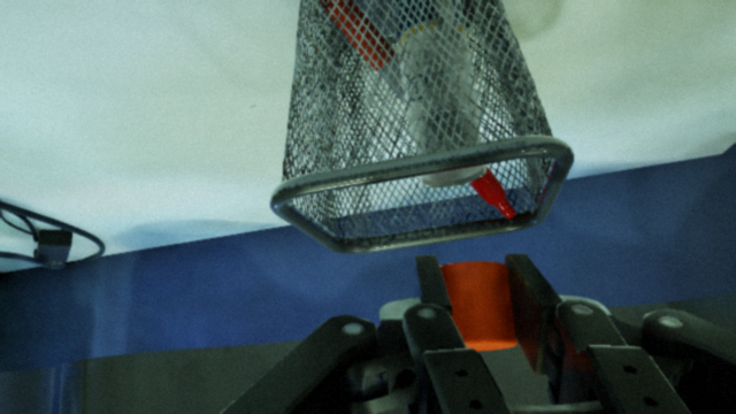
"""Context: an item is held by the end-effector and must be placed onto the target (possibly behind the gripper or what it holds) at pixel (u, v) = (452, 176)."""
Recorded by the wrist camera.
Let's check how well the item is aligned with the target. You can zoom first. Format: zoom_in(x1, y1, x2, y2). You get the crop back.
zoom_in(370, 100, 650, 380)
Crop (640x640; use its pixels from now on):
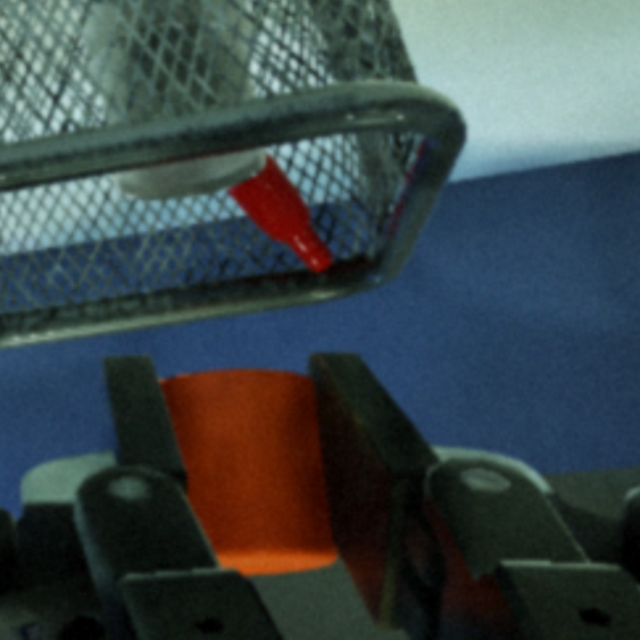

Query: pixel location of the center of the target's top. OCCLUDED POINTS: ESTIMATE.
[188, 175]

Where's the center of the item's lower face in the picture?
[223, 392]

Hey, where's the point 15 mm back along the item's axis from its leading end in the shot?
[233, 494]

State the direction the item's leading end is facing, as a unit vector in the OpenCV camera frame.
[-0.02, -0.93, 0.37]

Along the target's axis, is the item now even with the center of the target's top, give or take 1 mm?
No

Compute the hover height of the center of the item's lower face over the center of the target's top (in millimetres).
33.3

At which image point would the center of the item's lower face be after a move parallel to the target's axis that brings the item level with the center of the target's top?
[190, 182]

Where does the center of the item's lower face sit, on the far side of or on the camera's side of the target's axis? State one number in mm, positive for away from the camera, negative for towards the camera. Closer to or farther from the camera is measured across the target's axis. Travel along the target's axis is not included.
3.8

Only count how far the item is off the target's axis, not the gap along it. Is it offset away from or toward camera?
Away

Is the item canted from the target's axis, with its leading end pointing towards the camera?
No

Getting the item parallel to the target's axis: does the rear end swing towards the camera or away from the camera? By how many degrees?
5° away

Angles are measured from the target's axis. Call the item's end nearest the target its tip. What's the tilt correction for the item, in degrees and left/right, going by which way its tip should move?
3° left

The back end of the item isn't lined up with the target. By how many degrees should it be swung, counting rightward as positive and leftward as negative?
+3°
